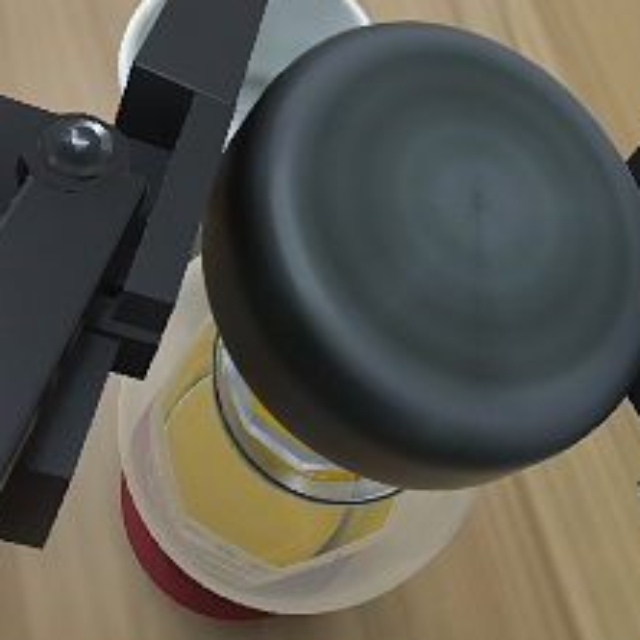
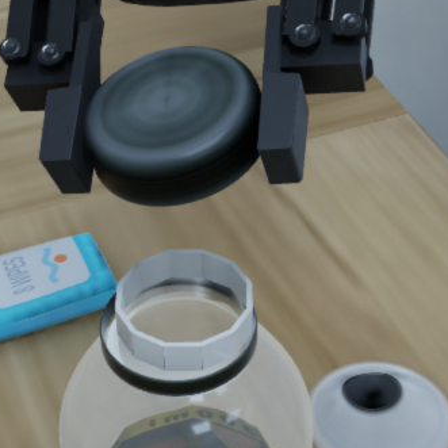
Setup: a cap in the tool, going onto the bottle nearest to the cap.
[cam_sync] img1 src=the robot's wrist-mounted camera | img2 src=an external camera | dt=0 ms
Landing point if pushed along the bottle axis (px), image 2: (186, 288)
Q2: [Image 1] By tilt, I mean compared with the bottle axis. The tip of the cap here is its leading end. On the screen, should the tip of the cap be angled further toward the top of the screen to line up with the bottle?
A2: Yes
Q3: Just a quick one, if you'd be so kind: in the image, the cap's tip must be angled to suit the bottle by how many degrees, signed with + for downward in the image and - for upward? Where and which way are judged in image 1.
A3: -5°
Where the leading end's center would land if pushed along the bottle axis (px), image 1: (342, 353)
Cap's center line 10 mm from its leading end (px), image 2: (169, 109)
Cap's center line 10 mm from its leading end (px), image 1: (463, 216)
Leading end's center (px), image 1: (414, 257)
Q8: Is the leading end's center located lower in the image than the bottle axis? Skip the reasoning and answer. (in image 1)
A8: Yes
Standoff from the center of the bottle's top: 0.047 m
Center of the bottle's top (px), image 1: (349, 334)
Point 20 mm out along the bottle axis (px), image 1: (373, 300)
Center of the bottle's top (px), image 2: (183, 295)
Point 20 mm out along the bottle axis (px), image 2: (181, 237)
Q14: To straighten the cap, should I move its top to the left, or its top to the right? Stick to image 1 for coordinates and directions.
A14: Top to the left
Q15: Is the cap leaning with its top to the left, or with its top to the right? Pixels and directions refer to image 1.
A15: Top to the right
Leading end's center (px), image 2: (181, 140)
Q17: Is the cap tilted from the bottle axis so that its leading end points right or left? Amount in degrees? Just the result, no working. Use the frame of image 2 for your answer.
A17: Right, 13°
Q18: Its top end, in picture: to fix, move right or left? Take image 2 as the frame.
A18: right
